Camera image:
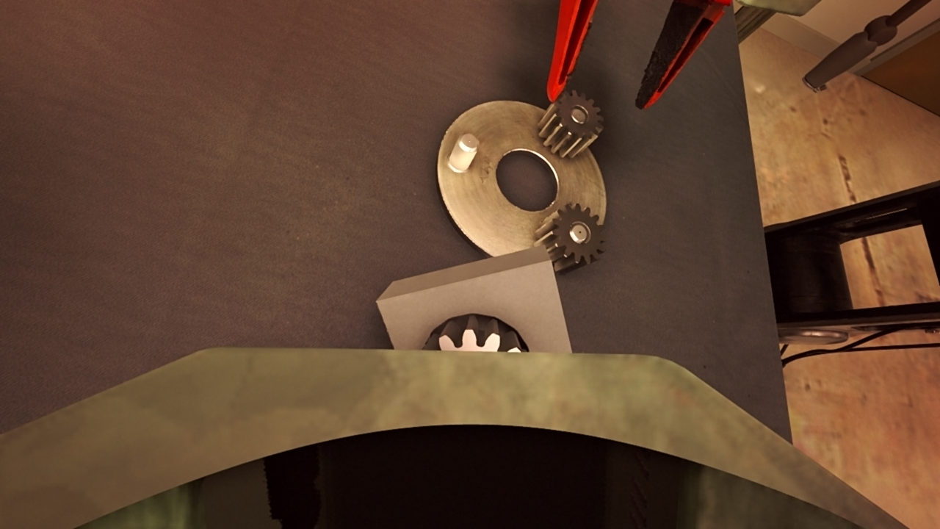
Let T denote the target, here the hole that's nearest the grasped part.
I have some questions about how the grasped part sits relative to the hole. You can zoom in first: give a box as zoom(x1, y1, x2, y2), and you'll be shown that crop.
zoom(400, 220, 620, 440)
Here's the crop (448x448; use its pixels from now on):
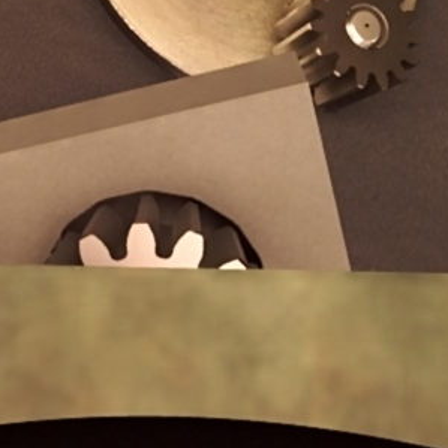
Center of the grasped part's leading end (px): [152, 306]
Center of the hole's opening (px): [154, 292]
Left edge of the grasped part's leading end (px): [41, 289]
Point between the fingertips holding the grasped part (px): [151, 312]
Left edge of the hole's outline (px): [44, 275]
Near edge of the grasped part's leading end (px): [167, 195]
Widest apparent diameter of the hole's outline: 223 px
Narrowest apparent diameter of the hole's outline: 191 px
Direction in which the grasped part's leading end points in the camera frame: [0.05, -0.02, 1.00]
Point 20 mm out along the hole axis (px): [145, 356]
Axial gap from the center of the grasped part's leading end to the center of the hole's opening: 9.0 mm
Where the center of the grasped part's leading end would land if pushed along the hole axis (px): [155, 280]
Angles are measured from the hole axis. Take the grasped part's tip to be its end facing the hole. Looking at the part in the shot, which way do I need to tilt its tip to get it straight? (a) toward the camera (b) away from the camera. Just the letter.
a
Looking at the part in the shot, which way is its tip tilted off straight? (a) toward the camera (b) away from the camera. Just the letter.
b
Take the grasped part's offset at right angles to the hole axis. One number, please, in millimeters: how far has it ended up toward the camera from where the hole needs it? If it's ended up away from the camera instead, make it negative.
+2.8 mm
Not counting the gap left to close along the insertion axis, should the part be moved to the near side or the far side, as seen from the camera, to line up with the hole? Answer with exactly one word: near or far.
far
